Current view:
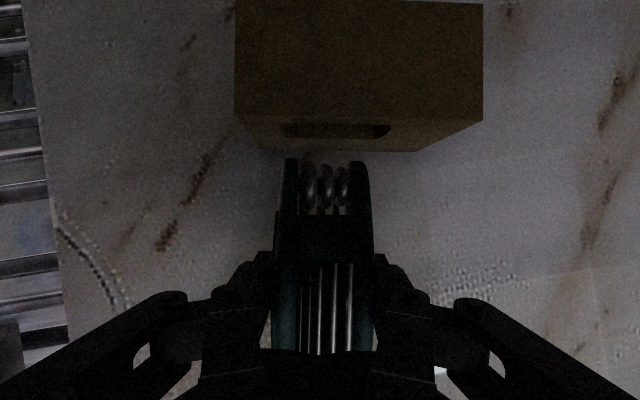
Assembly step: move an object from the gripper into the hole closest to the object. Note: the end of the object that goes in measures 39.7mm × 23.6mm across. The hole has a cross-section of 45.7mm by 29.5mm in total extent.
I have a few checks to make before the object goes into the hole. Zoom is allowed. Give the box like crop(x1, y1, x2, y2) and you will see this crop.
crop(140, 10, 530, 400)
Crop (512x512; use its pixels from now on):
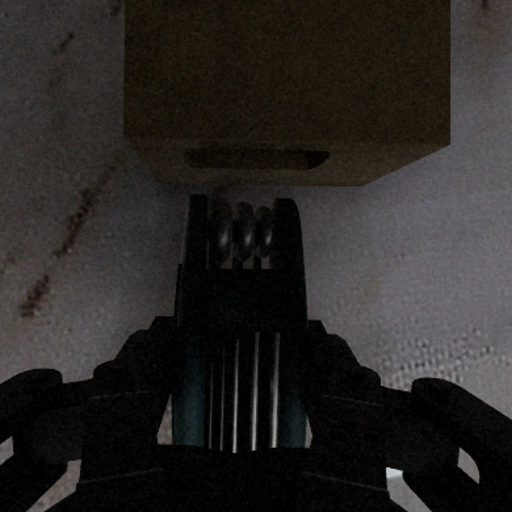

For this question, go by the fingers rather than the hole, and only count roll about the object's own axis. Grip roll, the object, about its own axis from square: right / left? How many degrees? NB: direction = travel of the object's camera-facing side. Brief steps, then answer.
Across its leading end, its midline runs from (188, 194) to (291, 199)
Square in the fingers, that would run from (188, 195) to (294, 197)
So it's rolled about 12° right
So: right, 12°

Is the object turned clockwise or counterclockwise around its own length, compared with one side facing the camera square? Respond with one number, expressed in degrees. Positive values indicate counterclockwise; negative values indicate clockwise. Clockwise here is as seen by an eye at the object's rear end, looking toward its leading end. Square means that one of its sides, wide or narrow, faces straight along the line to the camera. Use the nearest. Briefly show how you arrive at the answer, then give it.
Across its leading end, its midline runs from (188, 194) to (291, 199)
Square to the camera, that would run from (188, 195) to (294, 197)
So it's rolled about 12° clockwise
So: -12

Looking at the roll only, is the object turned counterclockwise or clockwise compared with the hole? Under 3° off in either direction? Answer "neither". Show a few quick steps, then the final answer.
Across its leading end, its midline runs from (188, 194) to (291, 199)
Matched to the hole, that would run from (188, 195) to (293, 198)
So it's rolled about 8° clockwise
So: clockwise

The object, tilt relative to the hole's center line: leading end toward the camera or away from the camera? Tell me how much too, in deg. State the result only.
away, 1°

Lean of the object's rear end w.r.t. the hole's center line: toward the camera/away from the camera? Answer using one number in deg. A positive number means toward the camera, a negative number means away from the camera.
+1
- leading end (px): (241, 196)
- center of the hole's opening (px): (255, 160)
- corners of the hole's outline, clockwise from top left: (181, 147), (336, 150), (313, 170), (187, 167)
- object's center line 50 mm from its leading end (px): (238, 350)
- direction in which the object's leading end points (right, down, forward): [0.02, -1.00, 0.03]
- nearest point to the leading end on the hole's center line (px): (254, 196)
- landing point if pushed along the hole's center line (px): (241, 160)
